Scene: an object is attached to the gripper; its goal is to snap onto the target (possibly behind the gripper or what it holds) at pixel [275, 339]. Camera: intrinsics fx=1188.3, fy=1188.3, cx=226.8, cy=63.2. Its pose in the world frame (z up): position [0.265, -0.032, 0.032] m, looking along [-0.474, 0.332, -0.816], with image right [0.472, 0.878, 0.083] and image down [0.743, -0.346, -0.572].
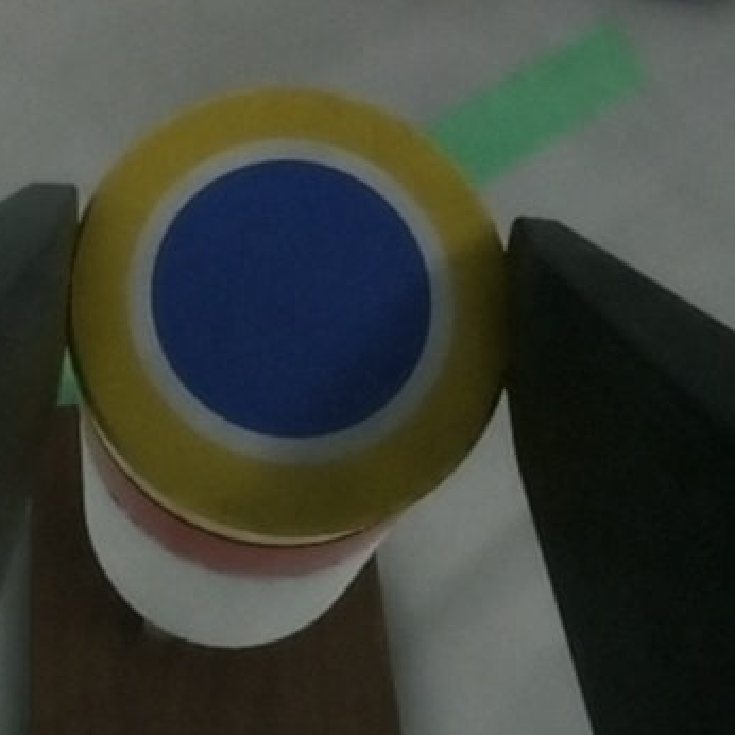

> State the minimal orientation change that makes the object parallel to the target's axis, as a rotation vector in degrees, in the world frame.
[-7, -8, 0]
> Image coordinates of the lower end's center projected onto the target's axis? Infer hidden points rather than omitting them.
[281, 319]
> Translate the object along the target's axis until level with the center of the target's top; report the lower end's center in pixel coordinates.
[273, 343]
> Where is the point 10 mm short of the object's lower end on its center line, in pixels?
[288, 300]
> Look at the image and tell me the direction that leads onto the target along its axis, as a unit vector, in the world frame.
[0.00, 0.00, -1.00]
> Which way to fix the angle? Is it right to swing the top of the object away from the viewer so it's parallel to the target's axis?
Yes
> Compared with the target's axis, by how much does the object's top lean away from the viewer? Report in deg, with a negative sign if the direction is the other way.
-11
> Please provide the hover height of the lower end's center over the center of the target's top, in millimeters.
5
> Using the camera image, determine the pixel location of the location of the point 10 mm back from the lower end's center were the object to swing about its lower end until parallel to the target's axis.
[291, 280]
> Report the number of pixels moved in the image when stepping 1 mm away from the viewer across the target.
9.2
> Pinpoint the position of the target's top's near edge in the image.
[215, 537]
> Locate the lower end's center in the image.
[278, 323]
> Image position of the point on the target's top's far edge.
[324, 175]
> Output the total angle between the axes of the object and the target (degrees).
11
